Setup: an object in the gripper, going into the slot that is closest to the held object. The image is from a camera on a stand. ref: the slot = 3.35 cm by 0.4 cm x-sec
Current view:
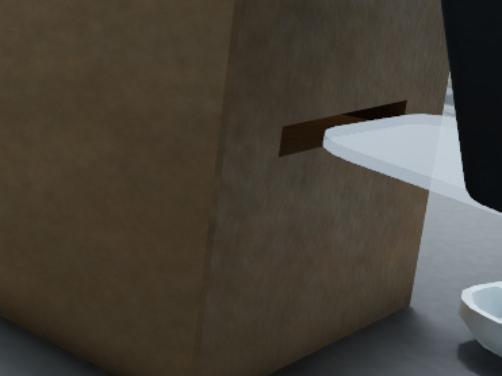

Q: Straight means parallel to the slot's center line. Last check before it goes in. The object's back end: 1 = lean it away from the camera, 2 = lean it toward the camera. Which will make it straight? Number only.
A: 1
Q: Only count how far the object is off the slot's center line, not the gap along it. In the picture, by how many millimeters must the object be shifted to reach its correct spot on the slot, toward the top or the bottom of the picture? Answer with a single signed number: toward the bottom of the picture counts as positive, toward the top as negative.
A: +1 mm
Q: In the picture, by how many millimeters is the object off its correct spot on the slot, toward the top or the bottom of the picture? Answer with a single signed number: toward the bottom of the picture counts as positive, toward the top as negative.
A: -1 mm
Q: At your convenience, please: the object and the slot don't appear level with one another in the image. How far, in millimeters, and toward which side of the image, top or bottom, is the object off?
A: Toward the top, 1 mm
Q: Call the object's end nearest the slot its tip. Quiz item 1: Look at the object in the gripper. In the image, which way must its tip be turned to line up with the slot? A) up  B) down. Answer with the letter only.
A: B
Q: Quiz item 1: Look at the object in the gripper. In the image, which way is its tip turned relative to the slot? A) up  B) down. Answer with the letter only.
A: A
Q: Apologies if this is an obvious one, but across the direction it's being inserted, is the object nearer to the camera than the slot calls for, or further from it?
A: further
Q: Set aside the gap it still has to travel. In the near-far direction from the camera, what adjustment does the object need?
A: Move it nearer the camera.
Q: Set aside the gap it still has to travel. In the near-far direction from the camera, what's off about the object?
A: It's too far from the camera.
